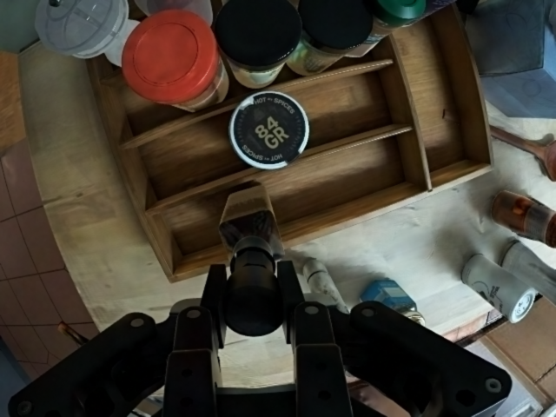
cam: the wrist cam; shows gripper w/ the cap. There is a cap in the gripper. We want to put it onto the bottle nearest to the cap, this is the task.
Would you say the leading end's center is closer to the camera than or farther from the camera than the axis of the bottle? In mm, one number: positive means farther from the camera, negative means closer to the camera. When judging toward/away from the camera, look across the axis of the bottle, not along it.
-2
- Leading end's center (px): (253, 289)
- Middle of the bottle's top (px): (253, 281)
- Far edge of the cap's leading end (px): (253, 310)
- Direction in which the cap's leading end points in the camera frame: [-0.09, -0.27, 0.96]
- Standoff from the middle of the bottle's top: 10 mm
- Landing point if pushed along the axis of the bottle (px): (252, 279)
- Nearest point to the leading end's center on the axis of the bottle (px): (253, 291)
